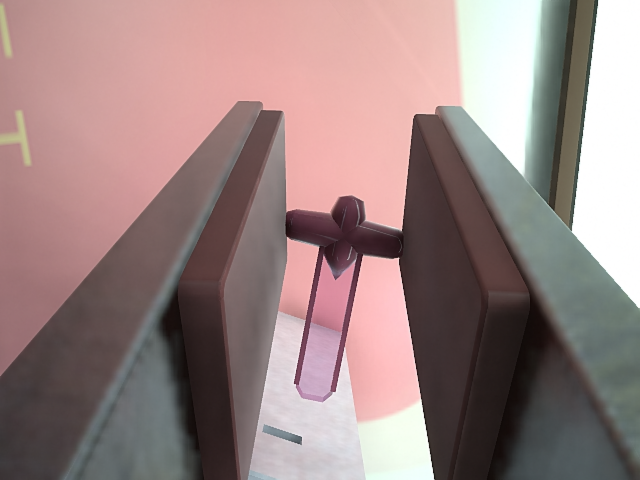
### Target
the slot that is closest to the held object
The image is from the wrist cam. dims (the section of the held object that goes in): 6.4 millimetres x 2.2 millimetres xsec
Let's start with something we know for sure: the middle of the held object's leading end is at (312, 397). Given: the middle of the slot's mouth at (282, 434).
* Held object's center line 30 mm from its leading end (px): (350, 203)
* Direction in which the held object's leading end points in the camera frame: [-0.18, 0.97, 0.14]
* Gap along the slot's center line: 12 mm
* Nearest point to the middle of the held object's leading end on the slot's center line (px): (306, 370)
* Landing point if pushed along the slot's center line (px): (286, 468)
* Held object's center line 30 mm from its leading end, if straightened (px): (381, 212)

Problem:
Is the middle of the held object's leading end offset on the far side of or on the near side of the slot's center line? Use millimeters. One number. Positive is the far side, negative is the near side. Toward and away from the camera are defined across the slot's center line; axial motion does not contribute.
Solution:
-10

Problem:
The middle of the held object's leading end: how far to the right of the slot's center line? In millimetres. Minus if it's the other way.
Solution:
2

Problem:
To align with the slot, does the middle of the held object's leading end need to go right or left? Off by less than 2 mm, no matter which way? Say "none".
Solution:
Left

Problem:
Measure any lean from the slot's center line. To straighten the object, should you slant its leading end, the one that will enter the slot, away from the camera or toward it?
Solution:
toward

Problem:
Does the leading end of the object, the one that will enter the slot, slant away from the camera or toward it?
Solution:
away

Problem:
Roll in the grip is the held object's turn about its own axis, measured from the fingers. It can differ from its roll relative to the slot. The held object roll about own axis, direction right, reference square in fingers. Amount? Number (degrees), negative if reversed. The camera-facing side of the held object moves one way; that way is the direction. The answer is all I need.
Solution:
-2
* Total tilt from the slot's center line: 9 deg
